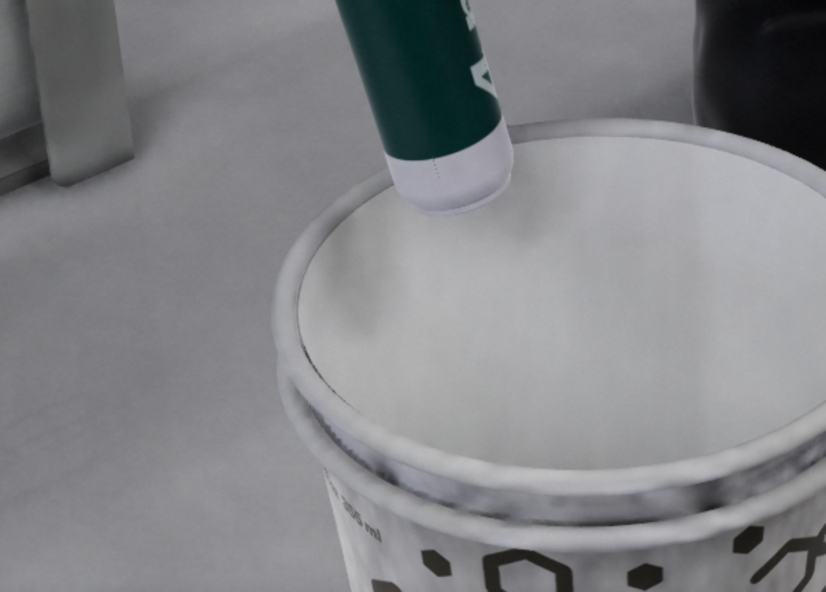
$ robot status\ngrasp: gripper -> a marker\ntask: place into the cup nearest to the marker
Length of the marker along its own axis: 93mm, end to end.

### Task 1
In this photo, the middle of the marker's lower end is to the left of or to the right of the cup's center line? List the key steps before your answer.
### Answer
Lower end at [460, 189], cup at [585, 284]
Gap along the axis ≈ 6.0 mm
Pushed straight in, it lands at [462, 224]
Its miss has a component of 120.1 px to the left
Scale that way ≈ 7.0 px/mm
Offset = 120.1 / 7.0 = 17.2 mm
Answer: left

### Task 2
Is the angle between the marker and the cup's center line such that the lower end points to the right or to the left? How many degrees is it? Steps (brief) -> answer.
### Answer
Lower end at [460, 189]
30 mm back along its center line: [403, 7]
If it were straight, that would be at [450, 8]
The difference has a component of 47.0 px to the left
At about 7.18 px/mm, that's 47.0 / 7.18 = 6.5 mm
Its tail end leans asin(6.5 / 30) = 13° that way, so its lower end points to the right
Answer: right, 13°

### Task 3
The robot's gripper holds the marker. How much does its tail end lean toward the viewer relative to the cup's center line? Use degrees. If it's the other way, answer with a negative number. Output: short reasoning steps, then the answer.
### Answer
If it were straight, the marker would be seen about 57° from end-on
It's seen about 63° from end-on
Its tail end leans 63 - 57 = 6° away from the viewer, so its lower end points toward the viewer
Answer: -6

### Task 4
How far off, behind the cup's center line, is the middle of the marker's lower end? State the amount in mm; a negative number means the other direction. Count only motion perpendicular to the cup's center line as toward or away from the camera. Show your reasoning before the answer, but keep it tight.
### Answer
Lower end at [460, 189], cup at [585, 284]
Gap along the axis ≈ 6.0 mm
Pushed straight in, it lands at [462, 224]
Its miss has a component of 65.2 px away from the viewer
Scale that way ≈ 3.91 px/mm
Offset = 65.2 / 3.91 = 16.7 mm
Answer: +16.7
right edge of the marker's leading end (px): [513, 176]
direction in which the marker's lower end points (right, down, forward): [0.29, 0.83, 0.47]
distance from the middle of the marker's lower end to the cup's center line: 23.9 mm
